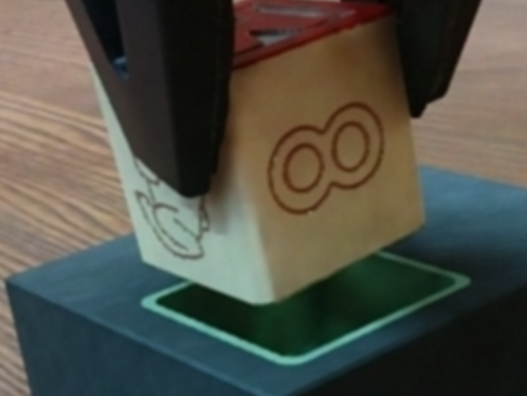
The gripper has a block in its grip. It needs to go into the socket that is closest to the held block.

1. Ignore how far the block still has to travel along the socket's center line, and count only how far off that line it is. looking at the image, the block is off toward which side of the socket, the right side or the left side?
the left side
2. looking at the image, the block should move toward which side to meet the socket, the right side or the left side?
the right side
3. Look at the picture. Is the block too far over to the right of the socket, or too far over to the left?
left
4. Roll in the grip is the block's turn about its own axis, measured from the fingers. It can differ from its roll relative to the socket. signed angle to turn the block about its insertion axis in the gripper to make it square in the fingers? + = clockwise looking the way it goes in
+11°
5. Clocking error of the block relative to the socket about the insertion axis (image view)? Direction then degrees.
CW 2 deg
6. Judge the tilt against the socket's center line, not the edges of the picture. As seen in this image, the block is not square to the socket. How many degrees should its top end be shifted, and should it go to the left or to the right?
5 degrees, to the right
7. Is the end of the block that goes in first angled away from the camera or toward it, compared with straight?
away
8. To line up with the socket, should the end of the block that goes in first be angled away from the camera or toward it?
toward
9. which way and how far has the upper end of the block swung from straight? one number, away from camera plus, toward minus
-2°
